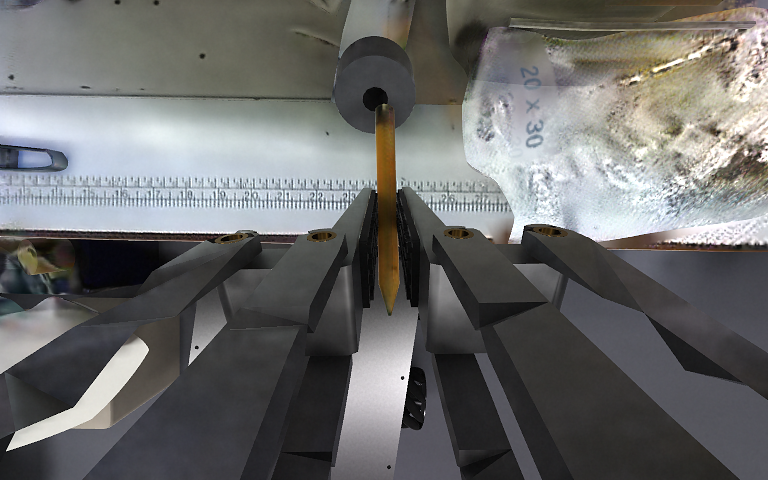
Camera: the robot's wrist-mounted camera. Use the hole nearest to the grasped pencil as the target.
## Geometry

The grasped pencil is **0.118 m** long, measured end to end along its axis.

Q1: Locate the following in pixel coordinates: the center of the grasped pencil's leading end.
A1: (384, 109)
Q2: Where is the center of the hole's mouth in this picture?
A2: (375, 99)
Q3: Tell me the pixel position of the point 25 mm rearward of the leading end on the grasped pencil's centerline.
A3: (385, 146)
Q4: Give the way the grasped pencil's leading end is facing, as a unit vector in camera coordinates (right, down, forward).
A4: [-0.02, -0.97, 0.23]
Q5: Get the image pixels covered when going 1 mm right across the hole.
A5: 1.6
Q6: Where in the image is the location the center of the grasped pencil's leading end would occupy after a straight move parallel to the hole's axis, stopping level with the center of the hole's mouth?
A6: (384, 100)
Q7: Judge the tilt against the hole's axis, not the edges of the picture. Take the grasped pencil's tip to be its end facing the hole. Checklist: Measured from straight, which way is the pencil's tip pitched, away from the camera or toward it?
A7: The tip is pitched 16° toward the camera.
